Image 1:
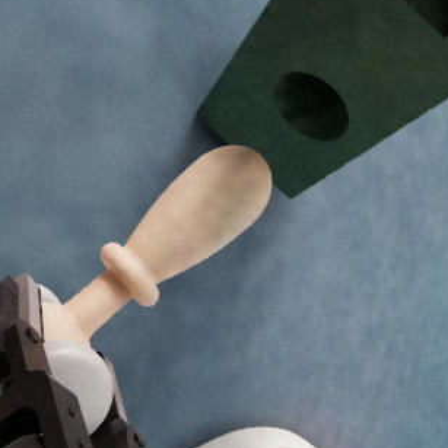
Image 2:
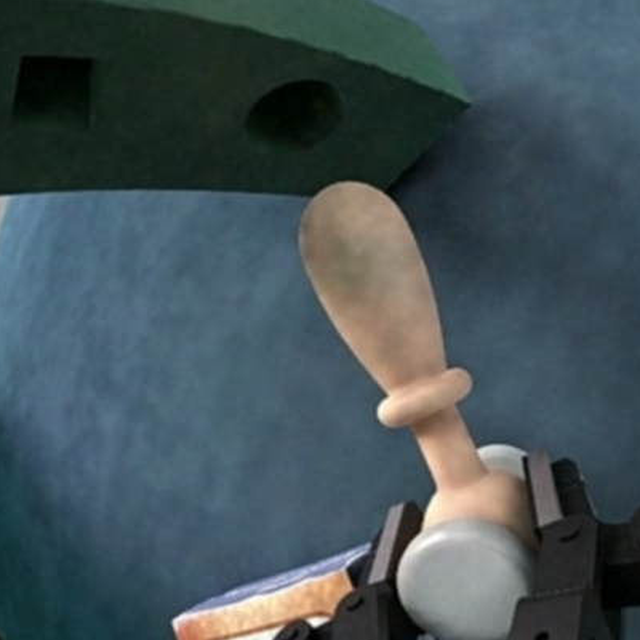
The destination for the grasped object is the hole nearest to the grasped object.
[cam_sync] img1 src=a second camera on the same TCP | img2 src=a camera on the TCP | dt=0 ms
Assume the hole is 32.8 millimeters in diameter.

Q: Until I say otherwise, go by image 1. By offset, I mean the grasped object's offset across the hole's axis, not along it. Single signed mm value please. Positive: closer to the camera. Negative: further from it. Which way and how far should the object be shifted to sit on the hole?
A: 4.5
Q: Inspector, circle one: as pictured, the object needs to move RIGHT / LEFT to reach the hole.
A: Right
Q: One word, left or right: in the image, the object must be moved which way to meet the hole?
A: right
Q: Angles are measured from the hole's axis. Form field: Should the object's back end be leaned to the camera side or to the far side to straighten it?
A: The back end should be leaned 8° to the camera side.
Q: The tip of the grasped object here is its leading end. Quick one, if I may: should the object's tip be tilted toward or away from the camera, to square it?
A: Away
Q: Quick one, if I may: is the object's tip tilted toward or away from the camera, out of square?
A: Toward
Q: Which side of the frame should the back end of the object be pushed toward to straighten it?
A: Right
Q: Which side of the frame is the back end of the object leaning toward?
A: Left
